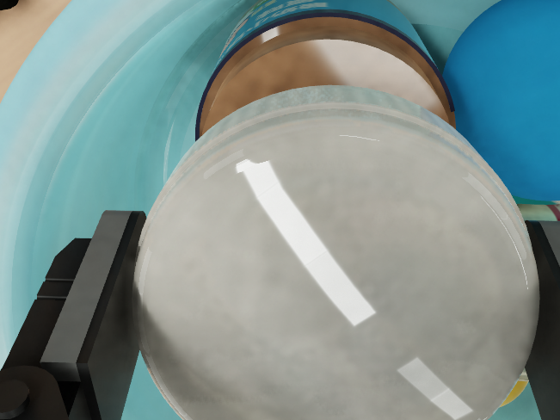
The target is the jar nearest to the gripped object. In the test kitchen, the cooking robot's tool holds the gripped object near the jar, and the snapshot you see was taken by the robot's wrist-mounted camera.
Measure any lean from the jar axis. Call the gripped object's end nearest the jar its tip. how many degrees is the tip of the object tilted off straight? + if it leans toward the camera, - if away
-7.2°
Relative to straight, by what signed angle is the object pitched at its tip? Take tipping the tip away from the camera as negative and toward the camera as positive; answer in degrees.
-7.2°
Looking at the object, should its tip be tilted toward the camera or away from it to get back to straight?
toward
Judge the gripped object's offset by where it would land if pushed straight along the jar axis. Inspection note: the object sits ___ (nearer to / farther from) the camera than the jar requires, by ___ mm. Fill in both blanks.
Farther from, 3.6 mm
